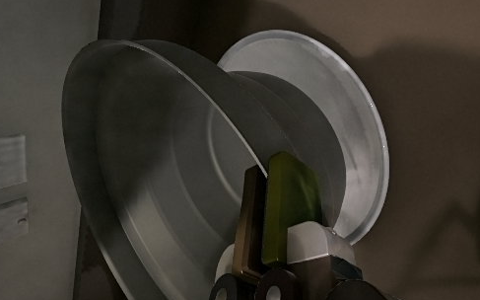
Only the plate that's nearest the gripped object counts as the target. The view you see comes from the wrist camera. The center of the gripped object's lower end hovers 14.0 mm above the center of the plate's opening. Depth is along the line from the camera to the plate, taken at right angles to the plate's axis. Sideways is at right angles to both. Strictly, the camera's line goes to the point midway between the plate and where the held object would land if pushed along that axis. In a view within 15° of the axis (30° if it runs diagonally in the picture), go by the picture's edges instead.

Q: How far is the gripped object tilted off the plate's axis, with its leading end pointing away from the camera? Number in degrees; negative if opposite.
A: 1
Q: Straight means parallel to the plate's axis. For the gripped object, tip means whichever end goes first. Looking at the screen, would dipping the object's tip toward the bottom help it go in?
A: Yes
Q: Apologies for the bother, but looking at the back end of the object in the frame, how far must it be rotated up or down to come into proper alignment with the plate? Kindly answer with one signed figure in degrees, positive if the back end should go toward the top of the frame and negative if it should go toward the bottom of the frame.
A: +8°
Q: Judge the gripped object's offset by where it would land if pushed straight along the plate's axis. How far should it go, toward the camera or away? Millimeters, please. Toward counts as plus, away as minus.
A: -3.4 mm
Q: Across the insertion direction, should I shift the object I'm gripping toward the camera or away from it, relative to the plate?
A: I should shift it away from the camera.
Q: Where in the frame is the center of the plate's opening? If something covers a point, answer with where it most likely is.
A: (272, 145)
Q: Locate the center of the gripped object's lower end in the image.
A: (267, 154)
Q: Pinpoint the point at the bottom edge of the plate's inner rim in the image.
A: (315, 252)
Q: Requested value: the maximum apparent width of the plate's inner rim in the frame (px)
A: 224 px
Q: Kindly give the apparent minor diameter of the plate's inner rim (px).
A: 164 px
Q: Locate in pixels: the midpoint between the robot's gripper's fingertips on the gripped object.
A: (283, 169)
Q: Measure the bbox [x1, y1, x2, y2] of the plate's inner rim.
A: [206, 37, 381, 251]
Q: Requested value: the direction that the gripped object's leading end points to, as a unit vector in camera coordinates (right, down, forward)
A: [0.61, -0.27, 0.74]
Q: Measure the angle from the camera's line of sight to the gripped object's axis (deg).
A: 45°
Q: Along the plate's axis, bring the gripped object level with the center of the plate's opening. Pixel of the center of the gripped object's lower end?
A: (277, 149)
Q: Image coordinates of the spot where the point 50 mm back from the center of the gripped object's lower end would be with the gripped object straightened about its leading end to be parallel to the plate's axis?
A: (223, 171)
